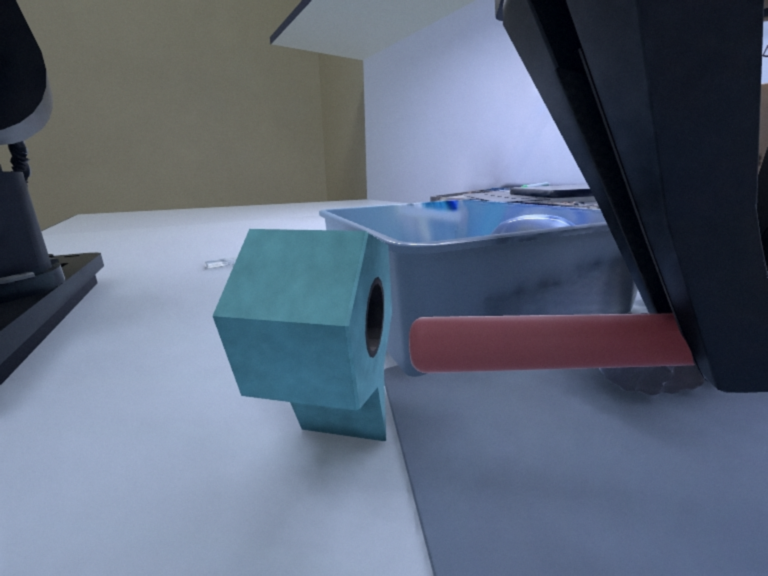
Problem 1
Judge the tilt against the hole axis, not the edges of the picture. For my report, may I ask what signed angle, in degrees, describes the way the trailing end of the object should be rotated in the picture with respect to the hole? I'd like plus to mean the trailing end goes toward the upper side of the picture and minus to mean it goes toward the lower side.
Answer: -5.6°
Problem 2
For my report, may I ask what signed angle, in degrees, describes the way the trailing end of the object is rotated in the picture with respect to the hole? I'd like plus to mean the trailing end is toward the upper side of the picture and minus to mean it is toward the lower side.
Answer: +5.6°
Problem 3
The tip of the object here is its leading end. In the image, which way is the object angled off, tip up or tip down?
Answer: Tip down
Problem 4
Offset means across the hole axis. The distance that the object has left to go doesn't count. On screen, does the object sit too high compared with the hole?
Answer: No
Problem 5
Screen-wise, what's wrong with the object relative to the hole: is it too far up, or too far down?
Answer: It's too far down on the screen.
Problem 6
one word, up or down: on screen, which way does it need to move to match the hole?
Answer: up
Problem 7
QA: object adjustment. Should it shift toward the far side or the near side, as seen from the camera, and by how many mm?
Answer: Far side, 5 mm
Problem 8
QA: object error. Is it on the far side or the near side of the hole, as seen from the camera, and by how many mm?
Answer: Near side, 5 mm
